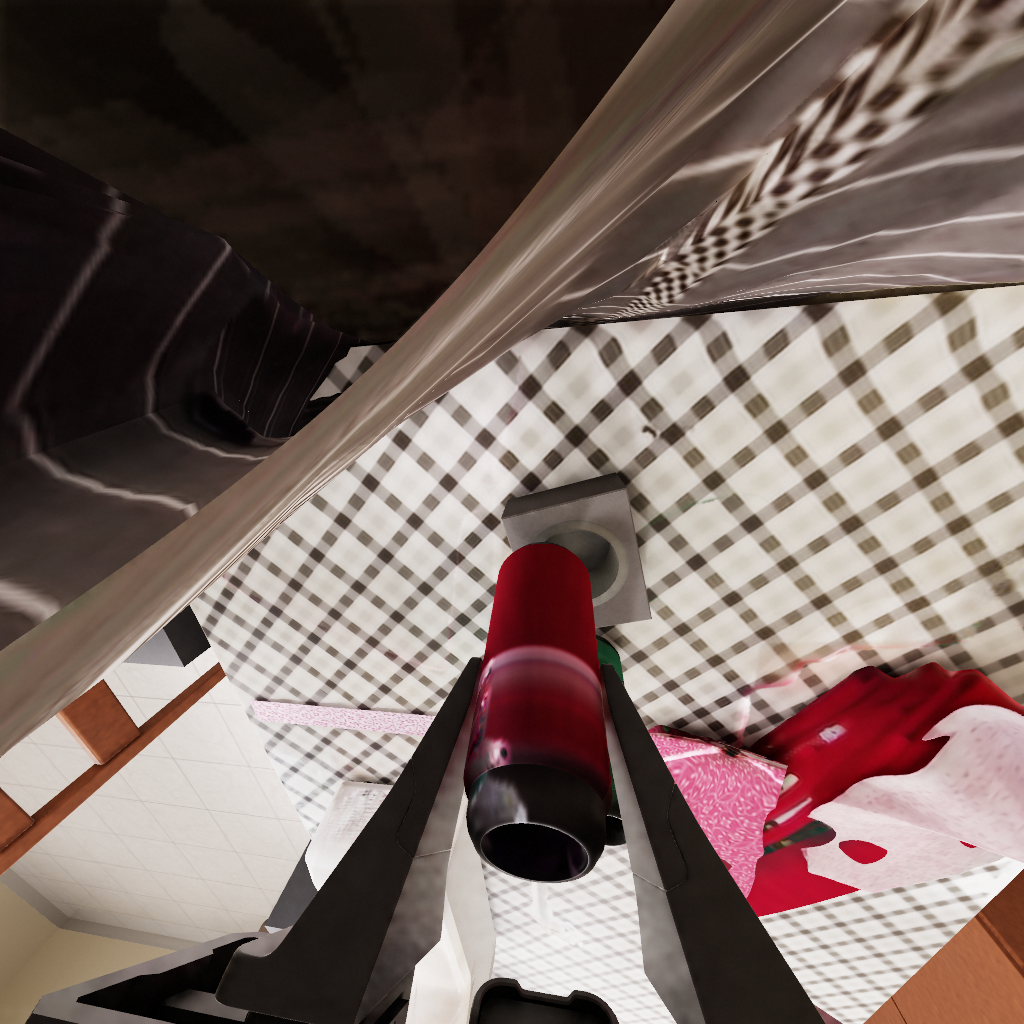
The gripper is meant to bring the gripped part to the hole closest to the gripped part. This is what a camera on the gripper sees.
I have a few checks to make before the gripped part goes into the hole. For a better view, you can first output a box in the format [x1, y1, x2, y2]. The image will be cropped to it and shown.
[230, 410, 740, 920]
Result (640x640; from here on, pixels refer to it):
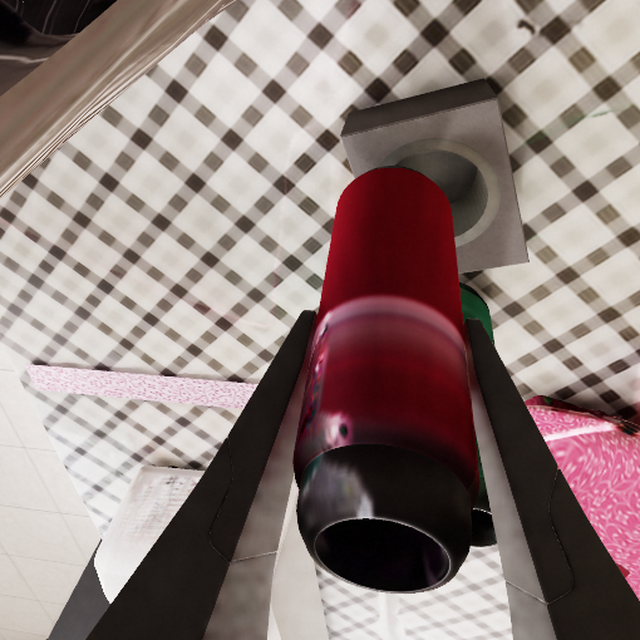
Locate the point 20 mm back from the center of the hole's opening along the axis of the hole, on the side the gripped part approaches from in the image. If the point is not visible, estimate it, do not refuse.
(437, 220)
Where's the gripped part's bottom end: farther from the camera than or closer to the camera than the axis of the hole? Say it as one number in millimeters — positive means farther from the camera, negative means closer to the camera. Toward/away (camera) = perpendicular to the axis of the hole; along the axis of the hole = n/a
-7
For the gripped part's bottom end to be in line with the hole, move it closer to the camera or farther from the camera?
Farther
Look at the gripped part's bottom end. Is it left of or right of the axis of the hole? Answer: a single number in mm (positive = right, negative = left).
-19
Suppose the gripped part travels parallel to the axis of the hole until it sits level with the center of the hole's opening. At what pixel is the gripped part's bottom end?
(394, 186)
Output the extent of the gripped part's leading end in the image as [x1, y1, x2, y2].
[344, 164, 443, 248]
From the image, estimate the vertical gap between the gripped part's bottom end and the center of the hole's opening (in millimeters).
20 mm
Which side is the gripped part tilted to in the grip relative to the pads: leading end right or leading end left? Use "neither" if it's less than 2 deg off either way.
neither
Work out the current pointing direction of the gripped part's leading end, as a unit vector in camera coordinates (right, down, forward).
[0.11, -0.37, 0.92]
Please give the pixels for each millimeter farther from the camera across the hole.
1.7
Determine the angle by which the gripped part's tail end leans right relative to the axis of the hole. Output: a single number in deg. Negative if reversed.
0
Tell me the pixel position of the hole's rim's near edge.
(432, 149)
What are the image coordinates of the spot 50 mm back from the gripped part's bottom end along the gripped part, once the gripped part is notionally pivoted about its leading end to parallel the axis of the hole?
(390, 291)
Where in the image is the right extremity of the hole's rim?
(488, 196)
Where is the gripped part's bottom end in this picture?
(393, 208)
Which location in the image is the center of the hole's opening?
(433, 197)
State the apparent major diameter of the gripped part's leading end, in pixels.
100 px
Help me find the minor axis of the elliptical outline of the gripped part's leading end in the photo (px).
84 px
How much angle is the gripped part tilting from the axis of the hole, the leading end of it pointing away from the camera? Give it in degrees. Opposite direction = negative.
-1
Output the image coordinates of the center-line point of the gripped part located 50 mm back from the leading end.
(390, 292)
